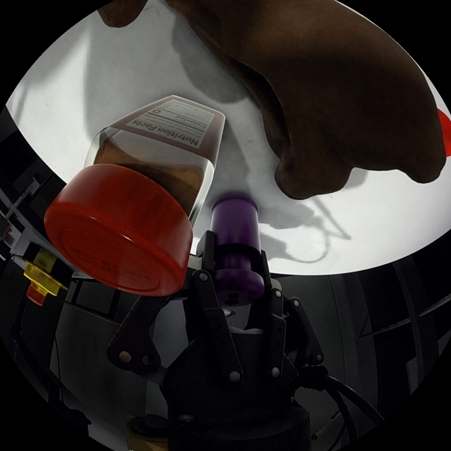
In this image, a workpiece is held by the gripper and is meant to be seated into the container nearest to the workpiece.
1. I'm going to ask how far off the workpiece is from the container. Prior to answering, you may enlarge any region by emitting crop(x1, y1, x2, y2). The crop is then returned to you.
crop(180, 220, 280, 320)
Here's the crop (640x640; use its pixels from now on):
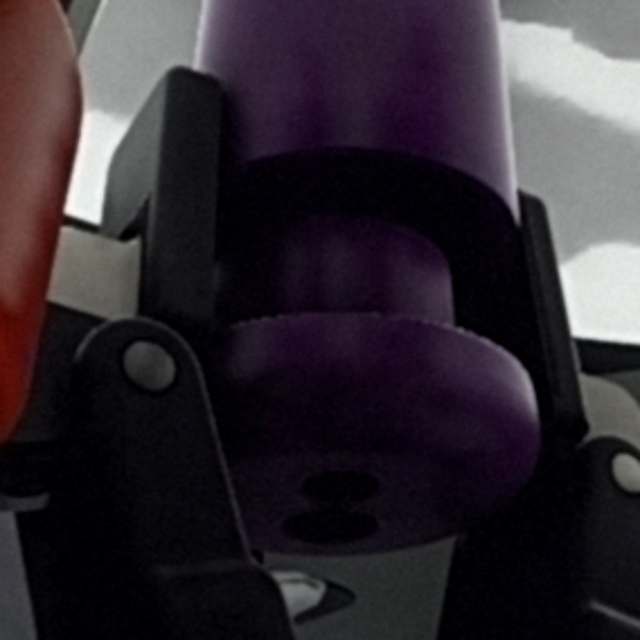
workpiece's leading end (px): (331, 281)
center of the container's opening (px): (346, 247)
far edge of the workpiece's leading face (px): (330, 338)
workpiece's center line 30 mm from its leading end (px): (334, 510)
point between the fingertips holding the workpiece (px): (329, 168)
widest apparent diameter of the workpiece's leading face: 235 px
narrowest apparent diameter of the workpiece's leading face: 124 px
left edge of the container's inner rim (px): (186, 242)
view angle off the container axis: 60°
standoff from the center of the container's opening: 3.7 mm
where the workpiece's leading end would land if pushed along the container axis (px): (332, 256)
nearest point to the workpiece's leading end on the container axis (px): (345, 273)
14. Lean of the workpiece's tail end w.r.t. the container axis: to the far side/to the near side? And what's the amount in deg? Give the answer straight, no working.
near side, 3°
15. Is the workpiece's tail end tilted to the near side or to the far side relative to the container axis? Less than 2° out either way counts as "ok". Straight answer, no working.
near side
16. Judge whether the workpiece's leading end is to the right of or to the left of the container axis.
left
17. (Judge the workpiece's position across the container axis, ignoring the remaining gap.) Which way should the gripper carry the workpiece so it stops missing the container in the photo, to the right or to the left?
It should carry it to the right.
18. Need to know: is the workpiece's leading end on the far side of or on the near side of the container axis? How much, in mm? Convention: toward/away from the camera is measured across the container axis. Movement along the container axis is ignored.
far side, 2.3 mm
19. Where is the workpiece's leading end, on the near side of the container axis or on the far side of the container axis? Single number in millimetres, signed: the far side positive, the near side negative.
2.3
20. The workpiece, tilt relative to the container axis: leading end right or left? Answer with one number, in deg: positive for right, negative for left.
-2
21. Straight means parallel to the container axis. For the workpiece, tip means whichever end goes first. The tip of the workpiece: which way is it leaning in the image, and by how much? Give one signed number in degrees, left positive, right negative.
2°
